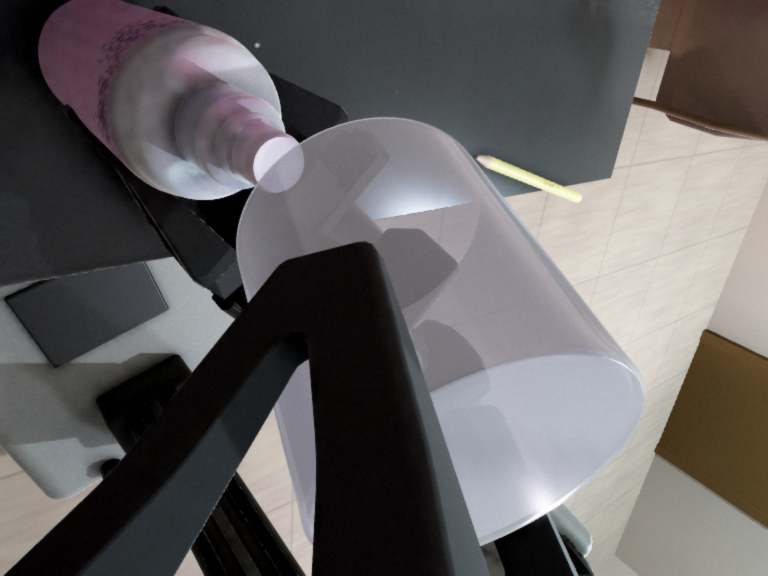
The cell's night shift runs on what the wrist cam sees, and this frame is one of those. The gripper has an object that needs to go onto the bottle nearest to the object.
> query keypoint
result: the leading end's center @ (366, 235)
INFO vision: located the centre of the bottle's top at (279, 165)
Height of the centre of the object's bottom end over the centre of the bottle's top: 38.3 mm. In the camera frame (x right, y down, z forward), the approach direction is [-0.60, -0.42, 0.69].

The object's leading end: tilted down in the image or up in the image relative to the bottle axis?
up
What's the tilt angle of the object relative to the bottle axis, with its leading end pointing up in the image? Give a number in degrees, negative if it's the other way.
20
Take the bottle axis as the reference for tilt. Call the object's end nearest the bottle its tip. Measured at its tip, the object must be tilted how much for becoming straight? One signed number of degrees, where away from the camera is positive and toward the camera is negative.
-7°
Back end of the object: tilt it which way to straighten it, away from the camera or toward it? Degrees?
Away from the camera, 7°
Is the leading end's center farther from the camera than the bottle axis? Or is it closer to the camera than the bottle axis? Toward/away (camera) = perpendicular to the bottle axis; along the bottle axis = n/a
farther
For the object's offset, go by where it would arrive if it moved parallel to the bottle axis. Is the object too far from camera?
Yes
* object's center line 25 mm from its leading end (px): (408, 322)
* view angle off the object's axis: 41 deg
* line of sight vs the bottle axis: 32 deg
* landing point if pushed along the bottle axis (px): (276, 179)
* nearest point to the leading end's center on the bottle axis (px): (370, 218)
